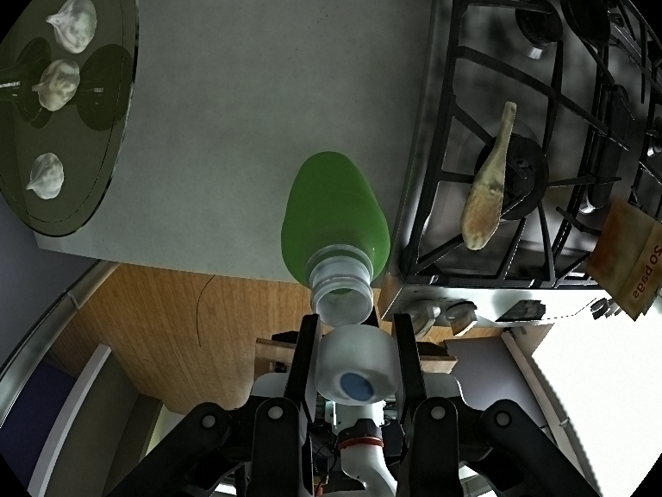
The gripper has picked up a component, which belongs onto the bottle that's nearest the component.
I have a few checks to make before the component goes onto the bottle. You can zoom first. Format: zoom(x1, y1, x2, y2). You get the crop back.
zoom(290, 240, 450, 400)
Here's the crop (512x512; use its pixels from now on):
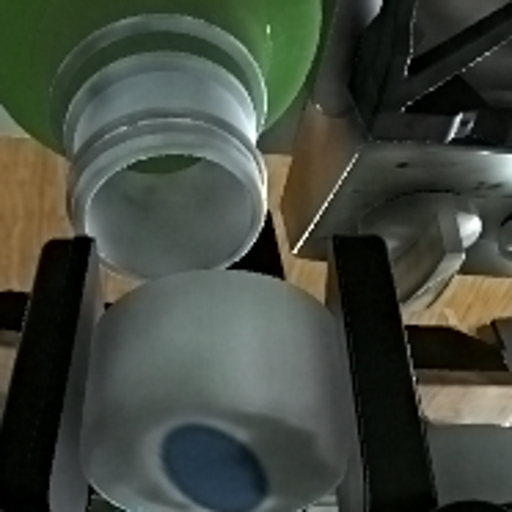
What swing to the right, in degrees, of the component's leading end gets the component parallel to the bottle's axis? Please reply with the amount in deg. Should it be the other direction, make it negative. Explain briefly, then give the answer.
Leading end at [215, 353]
10 mm back along its center line: [215, 421]
If it were straight, that would be at [224, 420]
The difference has a component of 8.8 px to the left
At about 8.96 px/mm, that's 8.8 / 8.96 = 1.0 mm
Its rear end leans asin(1.0 / 10) = 6° that way, so its leading end points to the right
So: -6
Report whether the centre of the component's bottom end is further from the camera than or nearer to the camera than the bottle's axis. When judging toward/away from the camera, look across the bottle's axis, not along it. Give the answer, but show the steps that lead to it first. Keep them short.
Leading end at [215, 353], bottle at [169, 221]
Gap along the axis ≈ 18.6 mm
Pushed straight on, it lands at [202, 247]
Its miss has a component of 30.1 px further from the camera
Scale that way ≈ 5.37 px/mm
Offset = 30.1 / 5.37 = 5.6 mm
So: Further
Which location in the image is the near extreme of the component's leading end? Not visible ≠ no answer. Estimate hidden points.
[208, 268]
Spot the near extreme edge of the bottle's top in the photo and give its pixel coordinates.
[159, 143]
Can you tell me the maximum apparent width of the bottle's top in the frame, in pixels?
197
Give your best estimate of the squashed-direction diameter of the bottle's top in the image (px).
143
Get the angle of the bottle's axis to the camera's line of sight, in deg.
43
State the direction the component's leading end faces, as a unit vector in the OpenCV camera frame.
[0.07, -0.50, 0.87]
